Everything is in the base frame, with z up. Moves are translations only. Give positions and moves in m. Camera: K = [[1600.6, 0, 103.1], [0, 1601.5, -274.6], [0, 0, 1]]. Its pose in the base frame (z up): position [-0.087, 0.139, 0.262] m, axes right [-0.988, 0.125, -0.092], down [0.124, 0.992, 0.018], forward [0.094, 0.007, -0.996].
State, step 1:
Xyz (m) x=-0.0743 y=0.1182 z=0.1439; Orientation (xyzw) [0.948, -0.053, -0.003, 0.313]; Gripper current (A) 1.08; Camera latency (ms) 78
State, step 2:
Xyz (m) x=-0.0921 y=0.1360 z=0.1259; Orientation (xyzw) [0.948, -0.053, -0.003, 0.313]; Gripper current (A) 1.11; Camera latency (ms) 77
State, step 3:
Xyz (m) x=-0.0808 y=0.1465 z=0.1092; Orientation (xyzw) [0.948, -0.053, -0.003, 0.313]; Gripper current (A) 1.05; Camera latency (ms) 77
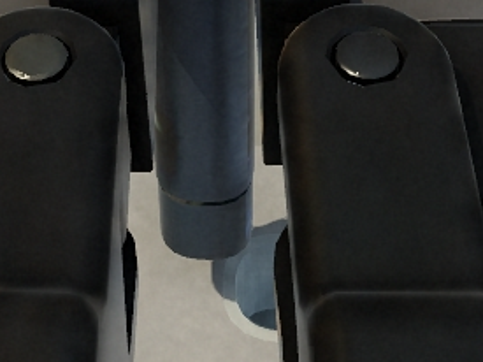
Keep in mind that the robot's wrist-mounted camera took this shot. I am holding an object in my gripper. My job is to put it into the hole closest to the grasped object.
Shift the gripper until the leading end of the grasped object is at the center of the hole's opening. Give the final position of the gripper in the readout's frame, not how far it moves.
x=-0.0892 y=0.1568 z=0.1031

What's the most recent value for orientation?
[0.948, -0.053, -0.003, 0.313]

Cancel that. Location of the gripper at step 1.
x=-0.0743 y=0.1182 z=0.1439

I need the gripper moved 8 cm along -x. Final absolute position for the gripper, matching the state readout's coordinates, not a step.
x=-0.1608 y=0.1465 z=0.1092
